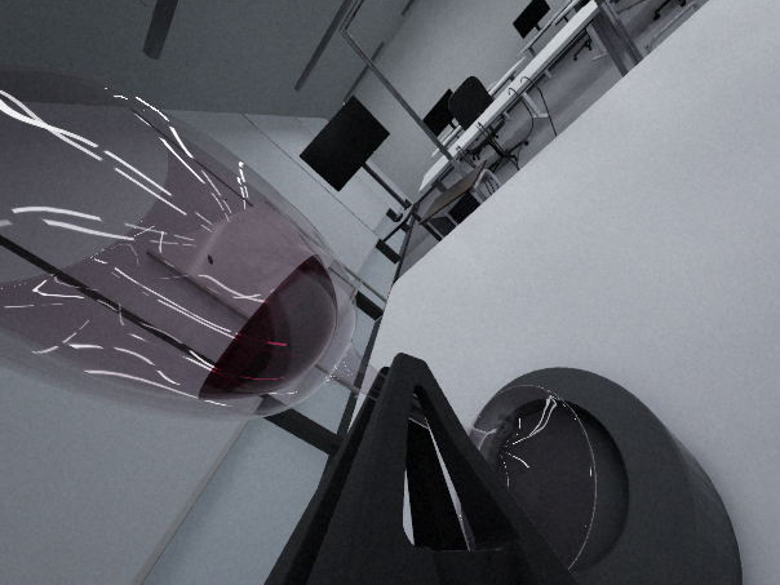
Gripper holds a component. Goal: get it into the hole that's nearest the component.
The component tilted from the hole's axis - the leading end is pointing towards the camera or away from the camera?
Towards
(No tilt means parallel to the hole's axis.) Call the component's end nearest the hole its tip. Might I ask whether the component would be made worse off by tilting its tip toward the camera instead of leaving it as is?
Yes
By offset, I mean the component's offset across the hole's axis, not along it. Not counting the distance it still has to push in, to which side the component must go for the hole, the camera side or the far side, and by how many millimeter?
To the far side, 10.5 mm.
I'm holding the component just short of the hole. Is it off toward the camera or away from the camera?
It's off toward the camera.
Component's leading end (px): x=514, y=467
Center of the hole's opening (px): x=544, y=468
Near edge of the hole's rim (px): x=625, y=524
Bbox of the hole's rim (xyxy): [486, 398, 628, 572]
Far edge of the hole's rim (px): x=495, y=433
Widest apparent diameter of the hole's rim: 176 px
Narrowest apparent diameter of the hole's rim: 139 px
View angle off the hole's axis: 35°
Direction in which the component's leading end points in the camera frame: [0.80, 0.57, 0.20]
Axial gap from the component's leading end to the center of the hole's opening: 32.4 mm
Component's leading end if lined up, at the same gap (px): x=505, y=438
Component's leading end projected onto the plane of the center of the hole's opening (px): x=556, y=497
